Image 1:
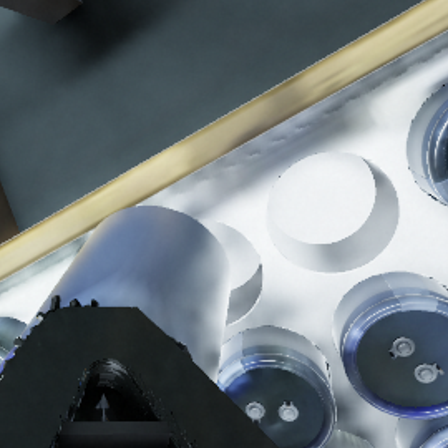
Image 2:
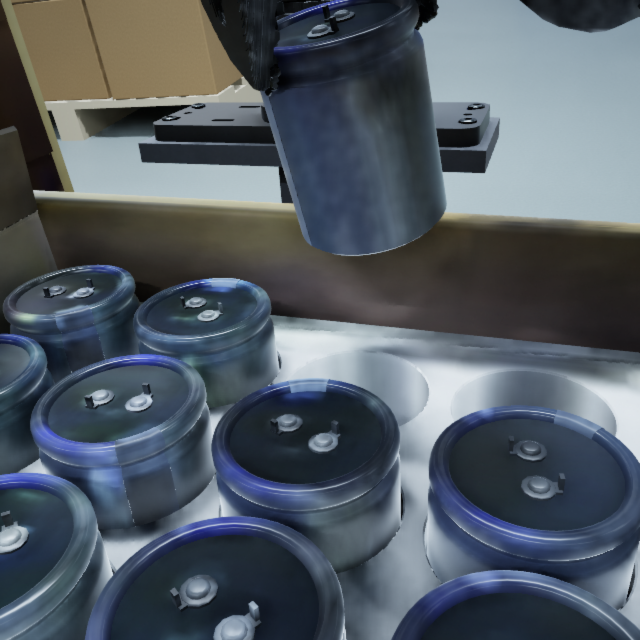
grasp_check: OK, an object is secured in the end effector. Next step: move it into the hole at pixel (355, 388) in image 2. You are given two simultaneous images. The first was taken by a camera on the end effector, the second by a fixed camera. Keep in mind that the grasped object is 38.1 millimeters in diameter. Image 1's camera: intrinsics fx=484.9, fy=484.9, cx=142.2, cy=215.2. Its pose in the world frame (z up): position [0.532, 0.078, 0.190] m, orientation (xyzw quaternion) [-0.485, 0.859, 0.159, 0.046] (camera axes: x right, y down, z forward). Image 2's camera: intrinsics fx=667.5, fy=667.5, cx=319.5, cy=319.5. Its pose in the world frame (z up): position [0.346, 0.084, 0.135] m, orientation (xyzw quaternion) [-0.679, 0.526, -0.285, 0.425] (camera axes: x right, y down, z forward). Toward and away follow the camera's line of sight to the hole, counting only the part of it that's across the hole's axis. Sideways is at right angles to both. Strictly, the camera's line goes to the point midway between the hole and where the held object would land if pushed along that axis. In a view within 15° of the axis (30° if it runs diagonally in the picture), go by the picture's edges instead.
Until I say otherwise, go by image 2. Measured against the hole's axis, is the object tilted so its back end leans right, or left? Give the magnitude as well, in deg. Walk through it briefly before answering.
Leading end at (373, 217)
50 mm back along its center line: (329, 19)
If it were straight, that would be at (368, 8)
The difference has a component of 39.2 px left
At about 4.5 px/mm, that's 39.2 / 4.5 = 8.7 mm
Its back end leans asin(8.7 / 50) = 10° that way, so its leading end points right
Answer: 10 degrees left
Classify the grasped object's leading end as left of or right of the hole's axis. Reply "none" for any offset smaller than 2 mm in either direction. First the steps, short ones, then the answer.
Leading end at (373, 217), hole at (355, 388)
Gap along the axis ≈ 42.4 mm
Pushed straight in, it lands at (376, 355)
Its miss has a component of 22.4 px right
Scale that way ≈ 3.56 px/mm
Offset = 22.4 / 3.56 = 6.3 mm
Answer: Right
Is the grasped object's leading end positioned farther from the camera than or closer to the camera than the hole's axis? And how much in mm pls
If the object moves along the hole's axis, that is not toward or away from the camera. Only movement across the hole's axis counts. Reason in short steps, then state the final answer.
Image 2: leading end at (373, 217), hole at (355, 388)
Image 1: leading end at (156, 270), hole at (204, 275)
Let g be the gap along the axis, d the offset away from image 2's camera, and s the offset to the right in image 2
s ≈ 6.3 mm
In image 2 it looks 44.4 mm out along the axis: 0.82 g + 0.57 d - 0.01 s = 44.4
In image 1 it looks -11.9 mm across the axis (right is positive): -0.88 d + 0.47 s = -11.9
Solving: g = 42.5 mm, d = 16.9 mm
Answer: 16.9 mm farther
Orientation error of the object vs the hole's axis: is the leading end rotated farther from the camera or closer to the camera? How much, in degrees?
8 degrees farther
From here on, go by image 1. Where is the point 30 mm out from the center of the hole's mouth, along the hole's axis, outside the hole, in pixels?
(192, 311)
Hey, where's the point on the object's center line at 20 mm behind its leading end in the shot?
(137, 319)
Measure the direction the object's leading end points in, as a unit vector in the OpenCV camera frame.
[0.24, -0.44, 0.86]
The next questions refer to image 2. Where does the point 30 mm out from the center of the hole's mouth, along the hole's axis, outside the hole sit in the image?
(351, 289)
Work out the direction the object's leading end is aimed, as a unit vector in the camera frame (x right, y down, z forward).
[0.24, 0.78, 0.58]
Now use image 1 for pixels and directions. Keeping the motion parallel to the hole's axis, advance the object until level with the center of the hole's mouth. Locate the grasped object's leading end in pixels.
(182, 228)
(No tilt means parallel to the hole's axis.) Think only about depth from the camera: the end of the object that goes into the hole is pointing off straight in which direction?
Toward the camera
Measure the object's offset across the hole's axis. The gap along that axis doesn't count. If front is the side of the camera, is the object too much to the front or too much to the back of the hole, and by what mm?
Too much to the front, 12.1 mm.
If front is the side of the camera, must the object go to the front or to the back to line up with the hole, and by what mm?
To the back, 12.1 mm.
